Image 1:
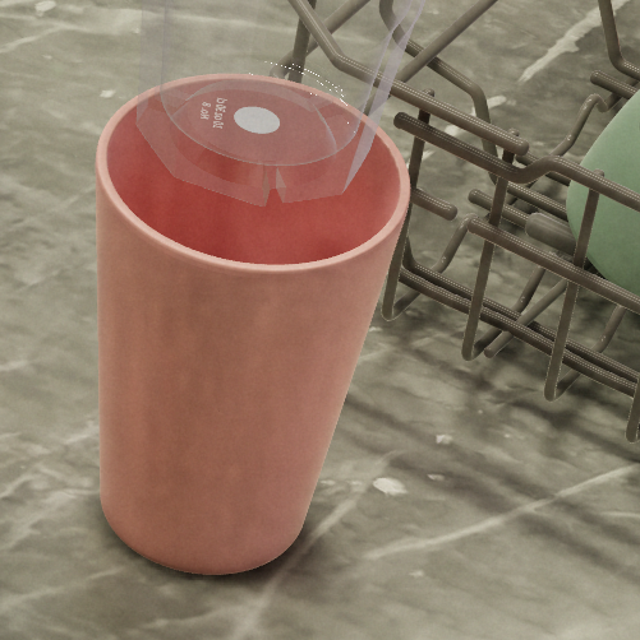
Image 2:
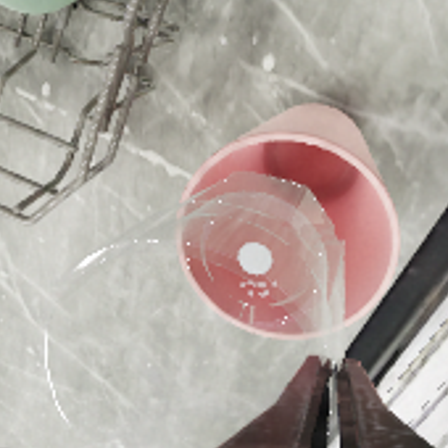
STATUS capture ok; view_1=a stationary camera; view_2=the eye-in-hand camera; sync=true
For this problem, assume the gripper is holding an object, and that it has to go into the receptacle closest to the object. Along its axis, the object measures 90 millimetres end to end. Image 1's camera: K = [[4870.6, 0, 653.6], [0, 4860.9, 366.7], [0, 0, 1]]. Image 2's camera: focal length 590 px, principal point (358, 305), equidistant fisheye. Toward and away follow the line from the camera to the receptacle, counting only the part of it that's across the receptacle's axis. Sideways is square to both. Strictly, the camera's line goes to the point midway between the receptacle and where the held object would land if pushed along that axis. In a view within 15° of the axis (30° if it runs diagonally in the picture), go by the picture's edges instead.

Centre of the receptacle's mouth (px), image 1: (254, 169)
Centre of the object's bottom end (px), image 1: (253, 138)
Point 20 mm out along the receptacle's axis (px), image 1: (263, 112)
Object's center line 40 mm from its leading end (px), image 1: (277, 20)
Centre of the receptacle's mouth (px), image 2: (284, 244)
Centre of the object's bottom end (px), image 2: (258, 252)
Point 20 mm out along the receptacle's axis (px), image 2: (277, 268)
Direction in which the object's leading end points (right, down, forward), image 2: [0.08, -0.47, 0.88]
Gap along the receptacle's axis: 3.2 mm
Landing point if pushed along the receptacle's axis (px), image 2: (260, 248)
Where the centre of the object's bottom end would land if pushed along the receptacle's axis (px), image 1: (251, 147)

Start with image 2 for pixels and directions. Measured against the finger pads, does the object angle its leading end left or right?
Right

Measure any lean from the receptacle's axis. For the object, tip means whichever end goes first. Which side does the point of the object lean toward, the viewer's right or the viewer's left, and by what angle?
The viewer's right, 4°

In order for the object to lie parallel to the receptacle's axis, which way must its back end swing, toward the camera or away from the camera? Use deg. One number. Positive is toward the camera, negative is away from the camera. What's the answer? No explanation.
-1

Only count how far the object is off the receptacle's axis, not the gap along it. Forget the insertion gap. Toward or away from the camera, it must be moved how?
Toward the camera

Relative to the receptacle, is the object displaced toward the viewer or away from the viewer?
Away from the viewer
